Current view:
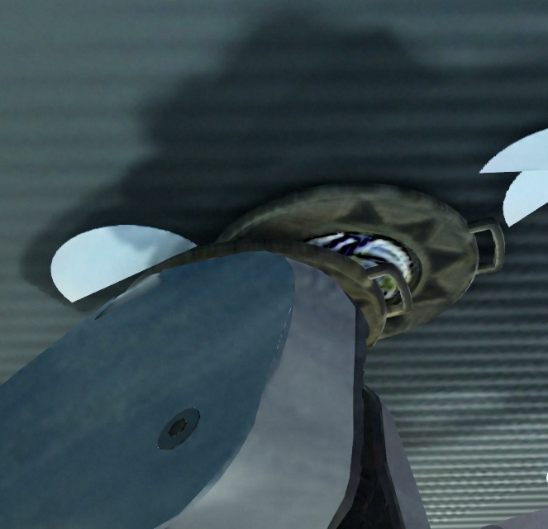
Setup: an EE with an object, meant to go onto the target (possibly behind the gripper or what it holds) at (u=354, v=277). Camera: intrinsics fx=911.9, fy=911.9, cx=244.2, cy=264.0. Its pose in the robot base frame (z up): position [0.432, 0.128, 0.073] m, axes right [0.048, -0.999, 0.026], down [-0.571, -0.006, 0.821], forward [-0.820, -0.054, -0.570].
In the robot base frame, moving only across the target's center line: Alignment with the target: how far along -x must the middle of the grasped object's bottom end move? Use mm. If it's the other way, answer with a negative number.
-5
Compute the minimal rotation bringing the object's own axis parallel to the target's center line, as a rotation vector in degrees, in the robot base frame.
[-2, -1, 0]
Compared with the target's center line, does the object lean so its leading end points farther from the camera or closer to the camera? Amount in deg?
Farther, 1.2°
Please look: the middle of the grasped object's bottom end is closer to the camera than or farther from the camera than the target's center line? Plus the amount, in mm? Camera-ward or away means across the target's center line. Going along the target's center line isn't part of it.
Farther, 3 mm
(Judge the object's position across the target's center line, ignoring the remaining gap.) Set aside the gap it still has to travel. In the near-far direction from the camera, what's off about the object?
It's too far from the camera.
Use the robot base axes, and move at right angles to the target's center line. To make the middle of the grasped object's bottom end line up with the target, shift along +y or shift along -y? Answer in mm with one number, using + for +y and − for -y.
-13
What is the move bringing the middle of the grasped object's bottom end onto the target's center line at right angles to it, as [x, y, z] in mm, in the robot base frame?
[5.2, -12.5, 0.0]
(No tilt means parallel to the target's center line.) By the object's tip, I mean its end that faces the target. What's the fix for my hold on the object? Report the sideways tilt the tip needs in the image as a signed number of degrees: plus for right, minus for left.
1.8°
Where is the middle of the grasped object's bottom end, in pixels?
(262, 316)
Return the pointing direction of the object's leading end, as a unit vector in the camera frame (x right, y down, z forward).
[-0.06, -0.81, 0.59]
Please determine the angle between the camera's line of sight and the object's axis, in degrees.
57.3°
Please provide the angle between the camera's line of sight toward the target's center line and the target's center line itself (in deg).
56.5°
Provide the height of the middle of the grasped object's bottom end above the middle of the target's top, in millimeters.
3 mm
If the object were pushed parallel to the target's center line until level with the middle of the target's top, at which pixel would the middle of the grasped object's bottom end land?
(261, 297)
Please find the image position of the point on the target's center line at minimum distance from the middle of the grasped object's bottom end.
(356, 296)
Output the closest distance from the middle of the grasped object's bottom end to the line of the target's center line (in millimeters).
14 mm
